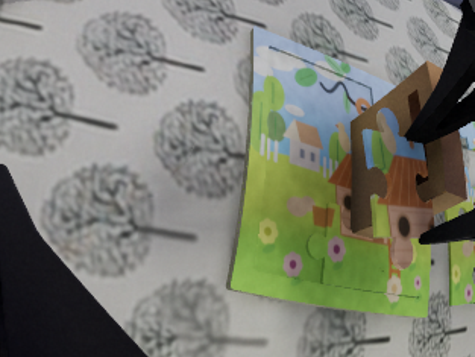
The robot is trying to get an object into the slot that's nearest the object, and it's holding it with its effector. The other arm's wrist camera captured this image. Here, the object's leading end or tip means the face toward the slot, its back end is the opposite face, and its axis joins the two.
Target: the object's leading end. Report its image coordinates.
[428, 188]

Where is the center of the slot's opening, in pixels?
[418, 135]

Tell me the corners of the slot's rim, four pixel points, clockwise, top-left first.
[407, 96], [417, 88], [428, 179], [416, 186]

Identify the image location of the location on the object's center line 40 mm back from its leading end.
[373, 180]

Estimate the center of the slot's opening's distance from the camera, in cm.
24.0 cm

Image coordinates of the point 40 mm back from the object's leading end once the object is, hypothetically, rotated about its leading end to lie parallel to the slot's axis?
[370, 167]

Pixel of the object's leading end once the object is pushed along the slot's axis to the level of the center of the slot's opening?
[436, 191]

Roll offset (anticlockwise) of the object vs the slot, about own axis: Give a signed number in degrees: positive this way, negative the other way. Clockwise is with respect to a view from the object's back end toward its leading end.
0

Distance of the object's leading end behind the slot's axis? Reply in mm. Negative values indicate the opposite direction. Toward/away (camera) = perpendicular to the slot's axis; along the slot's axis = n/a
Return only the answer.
-25.4

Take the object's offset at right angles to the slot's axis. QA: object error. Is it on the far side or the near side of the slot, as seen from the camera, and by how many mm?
Near side, 25.4 mm

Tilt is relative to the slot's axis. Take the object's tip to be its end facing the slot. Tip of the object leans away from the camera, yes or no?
Yes

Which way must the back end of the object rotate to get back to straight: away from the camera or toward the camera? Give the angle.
Away from the camera, 7°

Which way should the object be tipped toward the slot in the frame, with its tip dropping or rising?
dropping

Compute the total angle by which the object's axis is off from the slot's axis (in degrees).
8°
